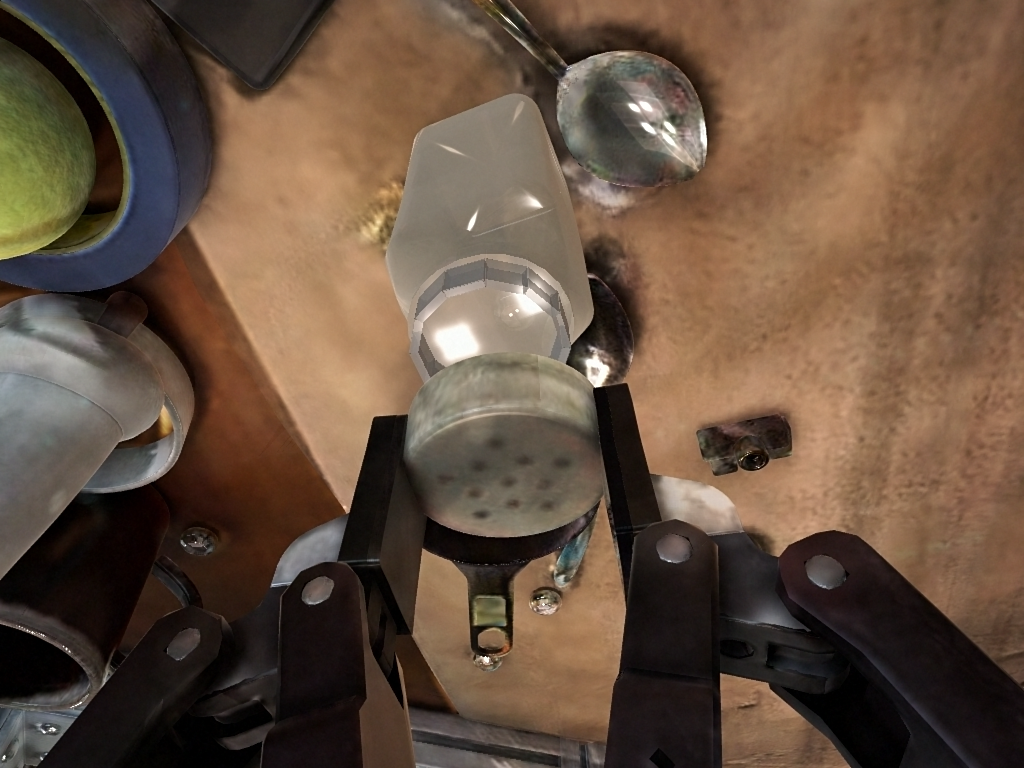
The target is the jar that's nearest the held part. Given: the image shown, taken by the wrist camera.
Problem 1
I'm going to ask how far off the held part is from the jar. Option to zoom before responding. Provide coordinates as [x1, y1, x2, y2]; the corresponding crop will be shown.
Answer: [330, 220, 720, 610]
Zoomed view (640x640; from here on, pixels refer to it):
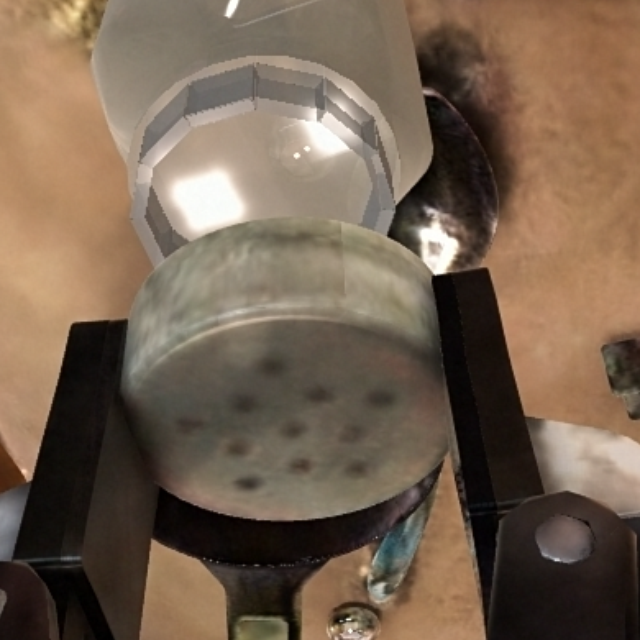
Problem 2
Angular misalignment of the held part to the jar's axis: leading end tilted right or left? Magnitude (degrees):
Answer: Left, 1°
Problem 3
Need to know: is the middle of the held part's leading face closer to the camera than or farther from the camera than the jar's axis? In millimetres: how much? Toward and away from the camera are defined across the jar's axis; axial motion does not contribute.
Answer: Farther, 7.4 mm
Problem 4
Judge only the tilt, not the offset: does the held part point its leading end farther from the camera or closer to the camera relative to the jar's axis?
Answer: Closer
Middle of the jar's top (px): (262, 213)
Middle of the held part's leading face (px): (289, 329)
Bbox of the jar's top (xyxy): [129, 99, 392, 313]
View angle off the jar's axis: 36°
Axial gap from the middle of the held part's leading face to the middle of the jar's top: 14.8 mm
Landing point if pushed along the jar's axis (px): (289, 257)
